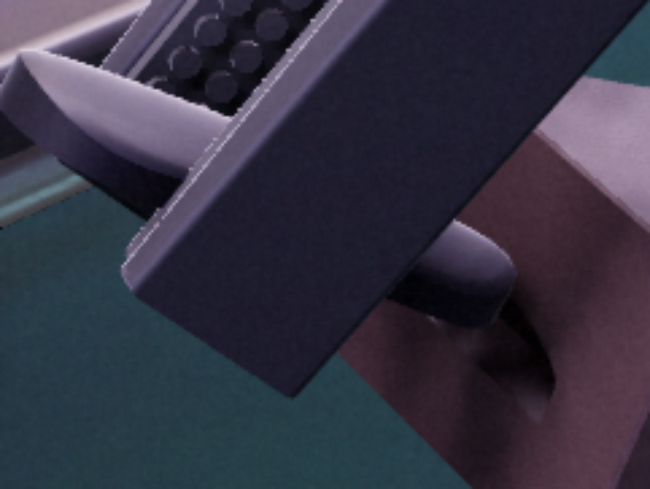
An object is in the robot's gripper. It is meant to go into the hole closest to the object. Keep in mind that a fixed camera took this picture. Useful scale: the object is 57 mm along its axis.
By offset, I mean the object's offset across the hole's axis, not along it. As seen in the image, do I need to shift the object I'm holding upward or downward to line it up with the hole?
downward

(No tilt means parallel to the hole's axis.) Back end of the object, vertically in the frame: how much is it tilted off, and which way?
13.0°, up

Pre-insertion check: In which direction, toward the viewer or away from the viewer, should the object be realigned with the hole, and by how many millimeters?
Away from the viewer, 1.8 mm

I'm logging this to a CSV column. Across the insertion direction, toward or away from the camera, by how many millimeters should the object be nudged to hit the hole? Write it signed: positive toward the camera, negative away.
-1.8

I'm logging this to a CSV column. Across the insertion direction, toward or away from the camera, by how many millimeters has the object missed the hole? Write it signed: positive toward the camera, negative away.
1.8

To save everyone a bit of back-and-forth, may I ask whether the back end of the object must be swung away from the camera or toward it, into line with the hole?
Toward
